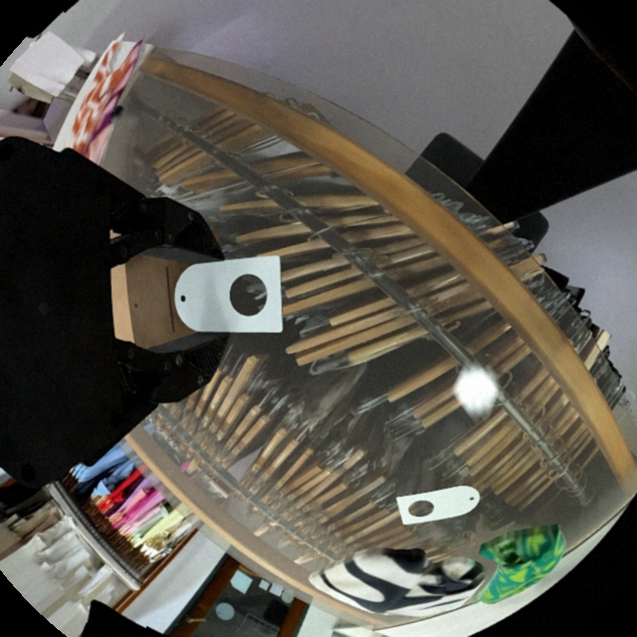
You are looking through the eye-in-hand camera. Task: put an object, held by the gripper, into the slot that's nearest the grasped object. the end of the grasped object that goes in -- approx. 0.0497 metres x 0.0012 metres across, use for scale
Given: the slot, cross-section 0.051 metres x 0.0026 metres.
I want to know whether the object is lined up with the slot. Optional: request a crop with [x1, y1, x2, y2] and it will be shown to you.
[140, 220, 300, 380]
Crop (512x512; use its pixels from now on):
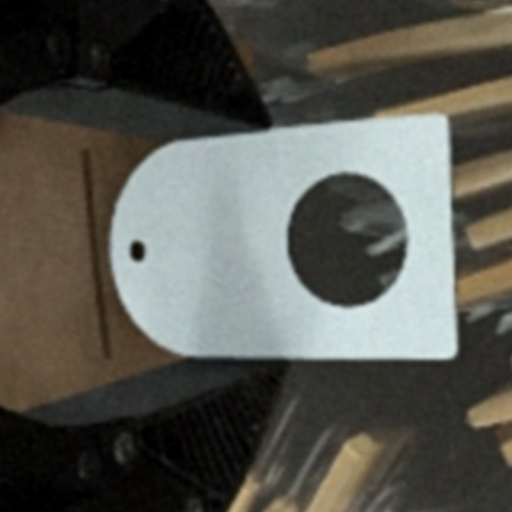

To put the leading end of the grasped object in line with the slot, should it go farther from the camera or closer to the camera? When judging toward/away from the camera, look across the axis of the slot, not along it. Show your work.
Leading end at (112, 252), slot at (94, 254)
Gap along the axis ≈ 1.5 mm
Pushed straight in, it lands at (107, 253)
Its miss has a component of 13.2 px farther from the camera
Scale that way ≈ 2.91 px/mm
Offset = 13.2 / 2.91 = 4.5 mm
Answer: Closer

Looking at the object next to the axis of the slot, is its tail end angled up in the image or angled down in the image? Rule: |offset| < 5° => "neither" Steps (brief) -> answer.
Leading end at (112, 252)
50 mm back along its center line: (286, 243)
If it were straight, that would be at (274, 240)
The difference has a component of 3.0 px down in the image
At about 4.67 px/mm, that's 3.0 / 4.67 = 0.6 mm
Its tail end leans asin(0.6 / 50) = 1° that way, so its leading end points up in the image
Answer: neither

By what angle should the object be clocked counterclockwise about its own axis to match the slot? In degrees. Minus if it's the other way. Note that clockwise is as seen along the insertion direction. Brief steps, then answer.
Across its leading end, its midline runs from (110, 218) to (114, 287)
Matched to the slot, that would run from (108, 218) to (115, 287)
So it's rolled about 4° clockwise
Answer: 4

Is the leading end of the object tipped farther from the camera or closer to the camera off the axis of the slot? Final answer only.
Closer

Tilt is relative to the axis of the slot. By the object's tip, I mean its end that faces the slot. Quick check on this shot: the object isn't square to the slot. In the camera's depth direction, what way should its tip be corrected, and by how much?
Away from the camera, 5°

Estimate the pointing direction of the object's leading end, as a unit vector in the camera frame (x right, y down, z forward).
[-0.98, 0.01, 0.20]

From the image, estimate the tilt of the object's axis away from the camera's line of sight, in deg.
49°

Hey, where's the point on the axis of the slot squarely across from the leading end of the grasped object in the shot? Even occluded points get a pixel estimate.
(98, 253)

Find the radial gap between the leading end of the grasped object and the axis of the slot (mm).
4.5 mm
